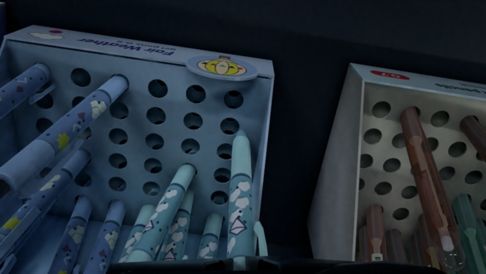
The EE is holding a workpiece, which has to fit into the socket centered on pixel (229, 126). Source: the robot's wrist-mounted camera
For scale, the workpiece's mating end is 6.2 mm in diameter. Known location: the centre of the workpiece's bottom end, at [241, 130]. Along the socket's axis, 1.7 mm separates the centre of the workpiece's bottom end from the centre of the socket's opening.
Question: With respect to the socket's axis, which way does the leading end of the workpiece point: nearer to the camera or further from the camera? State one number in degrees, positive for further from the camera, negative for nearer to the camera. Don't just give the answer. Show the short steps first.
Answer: If it were straight, the workpiece would be seen about 24° from end-on
It's seen about 30° from end-on
Its tail end leans 30 - 24 = 6° further from the camera, so its leading end points nearer to the camera
So: -6

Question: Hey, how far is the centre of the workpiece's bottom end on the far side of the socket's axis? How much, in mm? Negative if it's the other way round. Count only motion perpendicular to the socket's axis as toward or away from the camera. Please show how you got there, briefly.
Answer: Leading end at [241, 130], socket at [229, 126]
Gap along the axis ≈ 1.7 mm
Pushed straight in, it lands at [241, 129]
Its miss has a component of 2.4 px further from the camera
Scale that way ≈ 1.53 px/mm
Offset = 2.4 / 1.53 = 1.6 mm
So: +1.6

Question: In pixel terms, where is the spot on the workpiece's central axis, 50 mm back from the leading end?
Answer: [241, 181]

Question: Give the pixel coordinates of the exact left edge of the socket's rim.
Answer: [219, 126]

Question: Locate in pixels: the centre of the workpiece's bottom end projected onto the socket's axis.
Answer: [229, 127]
